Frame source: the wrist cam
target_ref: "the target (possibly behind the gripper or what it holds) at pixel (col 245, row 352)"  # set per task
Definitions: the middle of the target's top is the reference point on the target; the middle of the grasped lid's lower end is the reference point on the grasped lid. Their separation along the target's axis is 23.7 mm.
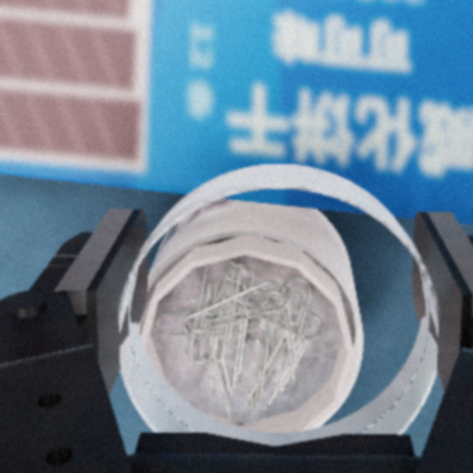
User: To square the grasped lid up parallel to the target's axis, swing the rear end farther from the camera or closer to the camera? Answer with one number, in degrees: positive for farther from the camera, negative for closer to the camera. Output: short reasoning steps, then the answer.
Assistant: Leading end at (279, 302)
10 mm back along its center line: (278, 330)
If it were straight, that would be at (278, 328)
The difference has a component of 1.8 px farther from the camera
At about 5.13 px/mm, that's 1.8 / 5.13 = 0.4 mm
Its rear end leans asin(0.4 / 10) = 2° that way, so its leading end points closer to the camera
Final answer: -2

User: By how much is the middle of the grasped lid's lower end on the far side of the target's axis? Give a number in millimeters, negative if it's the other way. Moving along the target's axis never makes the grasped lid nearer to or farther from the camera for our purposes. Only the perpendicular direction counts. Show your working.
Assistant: Leading end at (279, 302), target at (245, 352)
Gap along the axis ≈ 23.7 mm
Pushed straight on, it lands at (279, 252)
Its miss has a component of 102.0 px closer to the camera
Scale that way ≈ 4.07 px/mm
Offset = 102.0 / 4.07 = 25.1 mm
Final answer: -25.1

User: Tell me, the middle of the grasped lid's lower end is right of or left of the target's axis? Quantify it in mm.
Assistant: 6.5 mm right
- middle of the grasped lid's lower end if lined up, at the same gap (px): (239, 417)
